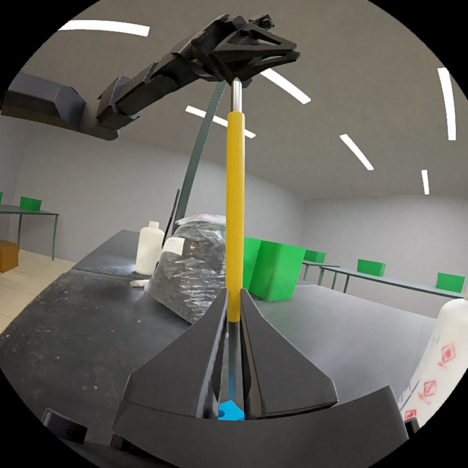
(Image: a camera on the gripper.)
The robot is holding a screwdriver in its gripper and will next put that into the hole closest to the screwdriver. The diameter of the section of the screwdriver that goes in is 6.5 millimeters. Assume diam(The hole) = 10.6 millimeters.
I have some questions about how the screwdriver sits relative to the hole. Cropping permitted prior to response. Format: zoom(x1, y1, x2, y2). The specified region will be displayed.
zoom(180, 340, 280, 440)
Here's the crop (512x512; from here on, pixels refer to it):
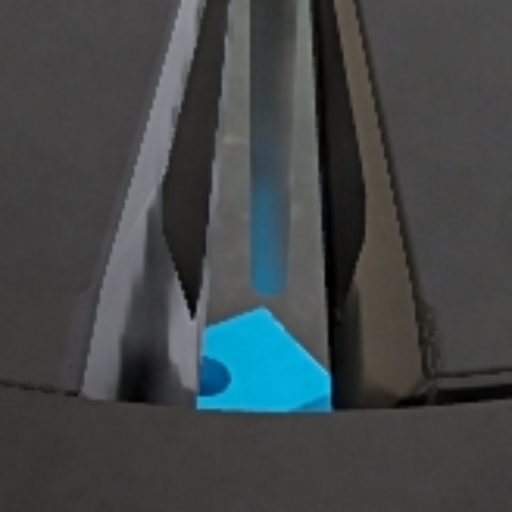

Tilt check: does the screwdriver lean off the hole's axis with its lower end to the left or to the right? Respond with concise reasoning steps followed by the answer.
Lower end at [269, 284]
50 mm back along its center line: [272, 115]
If it were straight, that would be at [326, 88]
The difference has a component of 45.5 px to the left
At about 6.58 px/mm, that's 45.5 / 6.58 = 6.9 mm
Its top leans asin(6.9 / 50) = 8° that way, so its lower end points to the right
Final answer: right

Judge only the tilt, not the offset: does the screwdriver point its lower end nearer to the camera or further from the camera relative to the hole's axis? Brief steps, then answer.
If it were straight, the screwdriver would be seen about 42° from end-on
It's seen about 33° from end-on
Its top leans 42 - 33 = 9° nearer to the camera, so its lower end points further from the camera
Final answer: further

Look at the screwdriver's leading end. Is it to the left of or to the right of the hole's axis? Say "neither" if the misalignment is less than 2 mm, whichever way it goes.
right

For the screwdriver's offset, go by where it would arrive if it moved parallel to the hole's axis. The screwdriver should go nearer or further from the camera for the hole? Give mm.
Nearer, 9.0 mm.

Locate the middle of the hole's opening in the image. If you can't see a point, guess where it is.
[202, 375]

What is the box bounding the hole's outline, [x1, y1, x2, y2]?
[173, 355, 230, 396]

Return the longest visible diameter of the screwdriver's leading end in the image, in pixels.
36 px

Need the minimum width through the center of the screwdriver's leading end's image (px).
27 px

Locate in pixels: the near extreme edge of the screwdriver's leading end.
[266, 297]

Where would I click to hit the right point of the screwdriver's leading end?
[287, 286]

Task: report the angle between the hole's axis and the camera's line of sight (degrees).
36°

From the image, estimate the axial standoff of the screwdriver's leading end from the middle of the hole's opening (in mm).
23.5 mm

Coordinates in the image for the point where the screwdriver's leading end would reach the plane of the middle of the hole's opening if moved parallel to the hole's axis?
[248, 352]
